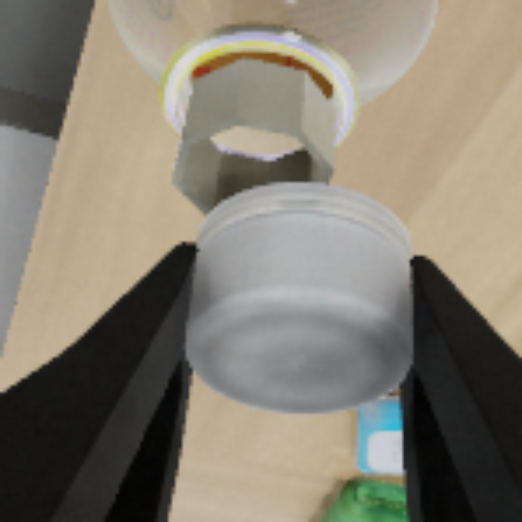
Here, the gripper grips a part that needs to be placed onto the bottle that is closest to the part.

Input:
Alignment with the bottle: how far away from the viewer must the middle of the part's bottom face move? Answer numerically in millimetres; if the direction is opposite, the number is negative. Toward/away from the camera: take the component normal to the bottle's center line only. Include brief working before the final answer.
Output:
Leading end at (303, 251), bottle at (252, 176)
Gap along the axis ≈ 9.2 mm
Pushed straight on, it lands at (305, 199)
Its miss has a component of 18.6 px away from the viewer
Scale that way ≈ 4.49 px/mm
Offset = 18.6 / 4.49 = 4.1 mm
So: -4.1

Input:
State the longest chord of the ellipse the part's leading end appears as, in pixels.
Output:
216

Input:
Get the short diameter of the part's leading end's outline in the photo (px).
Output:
129

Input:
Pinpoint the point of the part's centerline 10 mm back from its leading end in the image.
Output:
(300, 318)

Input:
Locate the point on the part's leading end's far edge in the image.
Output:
(297, 311)

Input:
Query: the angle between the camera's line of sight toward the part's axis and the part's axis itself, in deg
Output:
55

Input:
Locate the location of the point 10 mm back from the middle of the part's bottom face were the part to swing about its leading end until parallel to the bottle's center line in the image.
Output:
(301, 318)

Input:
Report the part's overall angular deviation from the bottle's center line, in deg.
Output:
1
